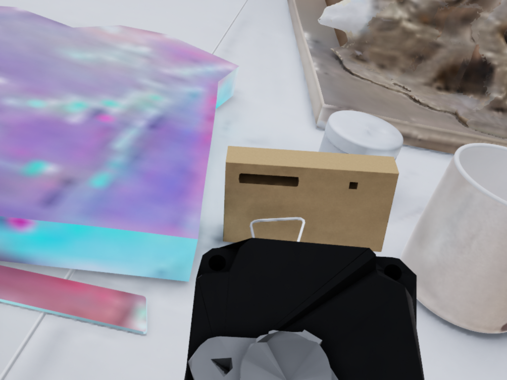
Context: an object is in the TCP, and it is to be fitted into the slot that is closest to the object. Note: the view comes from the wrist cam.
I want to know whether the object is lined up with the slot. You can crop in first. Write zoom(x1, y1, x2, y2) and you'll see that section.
zoom(210, 150, 340, 280)
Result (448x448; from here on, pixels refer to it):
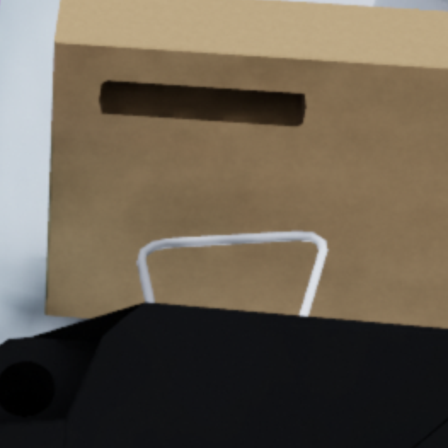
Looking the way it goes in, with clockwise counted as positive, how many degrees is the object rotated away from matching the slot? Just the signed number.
-9
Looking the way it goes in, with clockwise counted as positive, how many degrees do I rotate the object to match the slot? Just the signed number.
+9
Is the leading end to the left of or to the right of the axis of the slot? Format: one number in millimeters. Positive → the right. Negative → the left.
5.6
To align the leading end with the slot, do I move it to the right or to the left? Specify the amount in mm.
left, 5.6 mm
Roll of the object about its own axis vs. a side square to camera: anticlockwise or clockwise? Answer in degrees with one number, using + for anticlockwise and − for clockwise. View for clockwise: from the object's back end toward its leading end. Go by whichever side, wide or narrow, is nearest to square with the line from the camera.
7
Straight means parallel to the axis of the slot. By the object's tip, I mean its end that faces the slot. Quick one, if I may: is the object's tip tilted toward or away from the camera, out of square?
Away
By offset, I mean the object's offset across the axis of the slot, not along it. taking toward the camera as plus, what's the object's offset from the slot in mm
-5.6 mm
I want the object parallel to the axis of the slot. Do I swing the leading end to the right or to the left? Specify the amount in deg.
left, 1°
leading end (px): x=232, y=236
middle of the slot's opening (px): x=202, y=103
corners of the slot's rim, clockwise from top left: x=100, y=80, x=307, y=93, x=303, y=127, x=98, y=113
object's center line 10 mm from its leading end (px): x=231, y=270
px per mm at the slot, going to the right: 5.5
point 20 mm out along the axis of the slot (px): x=200, y=165
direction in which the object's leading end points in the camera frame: [0.06, -0.51, 0.86]
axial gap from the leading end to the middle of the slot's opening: 33.0 mm
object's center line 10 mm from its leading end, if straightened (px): x=232, y=272
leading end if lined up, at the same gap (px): x=199, y=208
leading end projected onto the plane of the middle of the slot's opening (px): x=232, y=130
